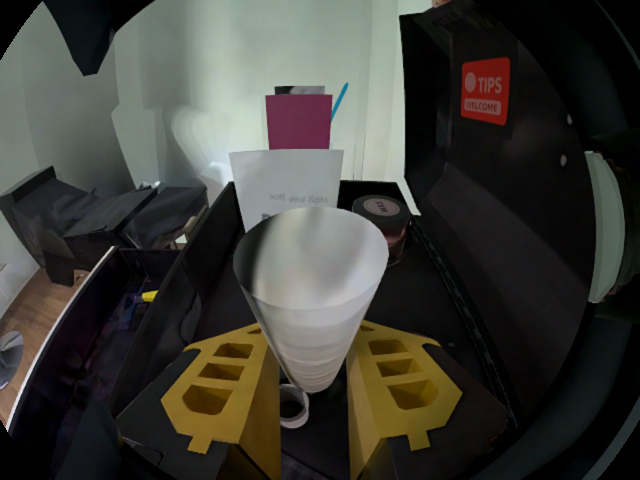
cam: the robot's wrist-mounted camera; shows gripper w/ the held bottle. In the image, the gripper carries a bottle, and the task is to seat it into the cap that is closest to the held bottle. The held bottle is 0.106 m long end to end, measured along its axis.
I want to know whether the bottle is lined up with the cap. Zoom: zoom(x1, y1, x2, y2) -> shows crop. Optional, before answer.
zoom(200, 290, 360, 450)
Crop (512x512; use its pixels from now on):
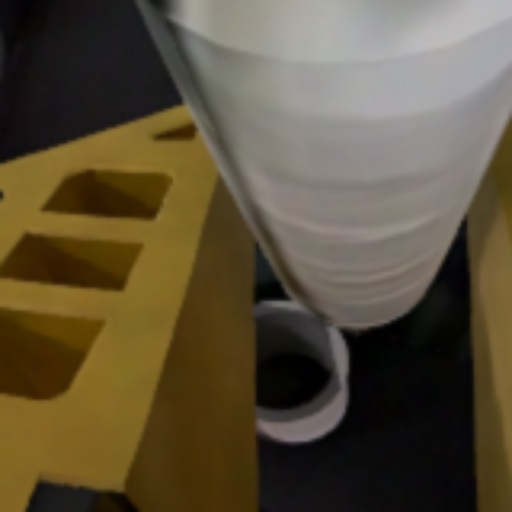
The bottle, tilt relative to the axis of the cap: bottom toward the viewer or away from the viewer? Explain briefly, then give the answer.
If it were straight, the bottle would be seen about 23° from end-on
It's seen about 14° from end-on
Its rear end leans 23 - 14 = 9° toward the viewer, so its bottom points away from the viewer
Answer: away
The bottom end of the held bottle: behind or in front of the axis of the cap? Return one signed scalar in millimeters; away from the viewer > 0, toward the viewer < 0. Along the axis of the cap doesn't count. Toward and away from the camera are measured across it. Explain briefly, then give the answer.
Bottom at (354, 288), cap at (279, 360)
Gap along the axis ≈ 5.0 mm
Pushed straight in, it lands at (355, 298)
Its miss has a component of 53.1 px away from the viewer
Scale that way ≈ 5.09 px/mm
Offset = 53.1 / 5.09 = 10.4 mm
Answer: 10.4
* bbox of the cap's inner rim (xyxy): [225, 313, 334, 409]
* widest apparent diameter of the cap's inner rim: 109 px
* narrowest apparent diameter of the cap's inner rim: 96 px
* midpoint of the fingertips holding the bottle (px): (358, 118)
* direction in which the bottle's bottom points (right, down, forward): [-0.03, 0.72, 0.70]
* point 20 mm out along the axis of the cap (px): (267, 321)
